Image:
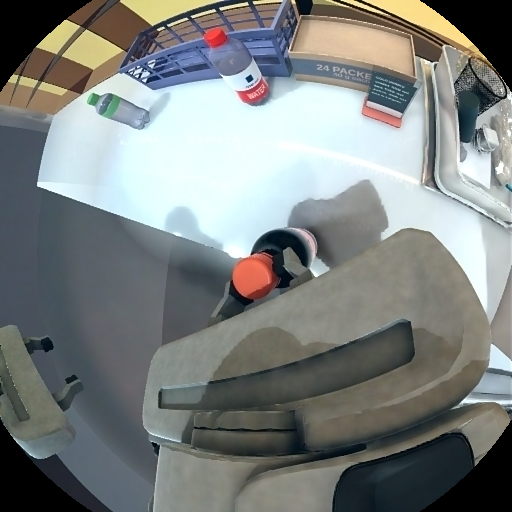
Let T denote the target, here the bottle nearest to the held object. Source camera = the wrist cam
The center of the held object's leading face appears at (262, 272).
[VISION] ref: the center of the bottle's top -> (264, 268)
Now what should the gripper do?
Swing the held object's tail end 3° to the right, pivoting on its leading end. Move the held object 1.0 mm to the right and 3.1 mm toward the top of the picture. Then guide it straight on.
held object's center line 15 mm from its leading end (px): (254, 277)
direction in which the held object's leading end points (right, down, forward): [0.37, -0.14, 0.92]
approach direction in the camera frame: [0.32, -0.12, 0.94]
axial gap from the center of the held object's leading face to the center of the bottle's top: 2.2 mm
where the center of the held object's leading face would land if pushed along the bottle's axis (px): (262, 271)
